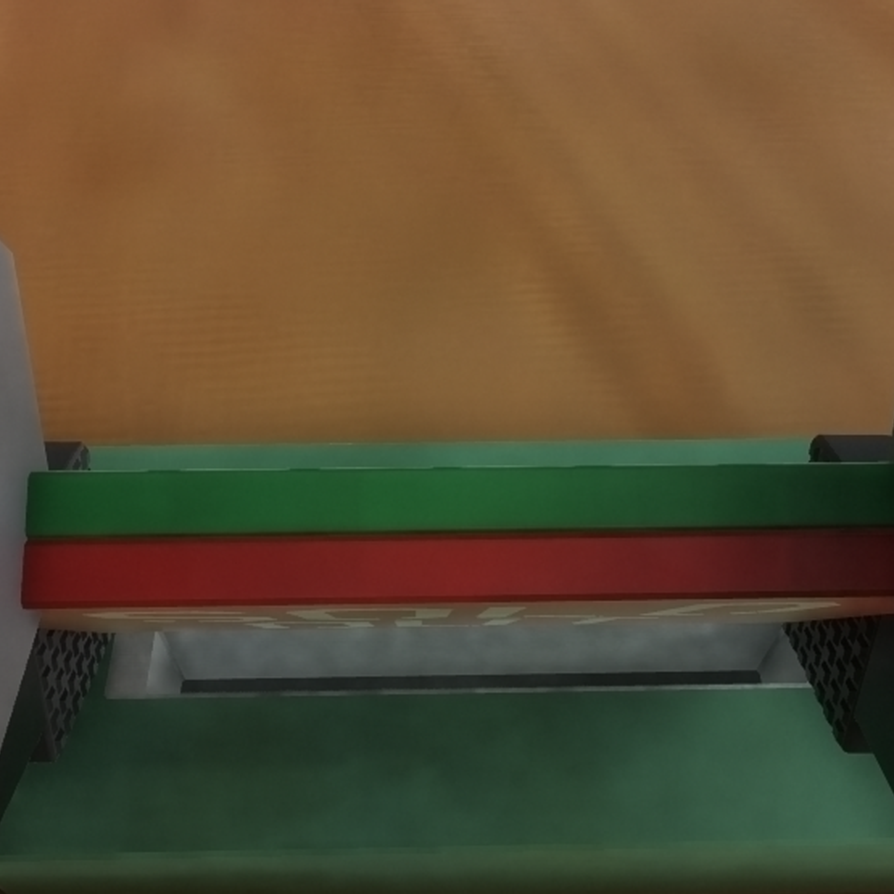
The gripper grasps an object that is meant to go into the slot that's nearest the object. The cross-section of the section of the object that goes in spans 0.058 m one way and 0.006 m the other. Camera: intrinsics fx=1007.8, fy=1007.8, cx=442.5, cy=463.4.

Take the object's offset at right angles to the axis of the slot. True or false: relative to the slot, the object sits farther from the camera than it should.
True
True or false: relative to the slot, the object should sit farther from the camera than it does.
False
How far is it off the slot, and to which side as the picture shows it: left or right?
3.0 mm to the left
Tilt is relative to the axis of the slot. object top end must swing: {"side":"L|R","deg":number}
{"side":"L","deg":2}
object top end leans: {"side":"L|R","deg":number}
{"side":"R","deg":2}
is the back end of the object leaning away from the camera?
no
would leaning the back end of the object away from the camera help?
yes
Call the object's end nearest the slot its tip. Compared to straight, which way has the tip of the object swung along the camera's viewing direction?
Away from the camera
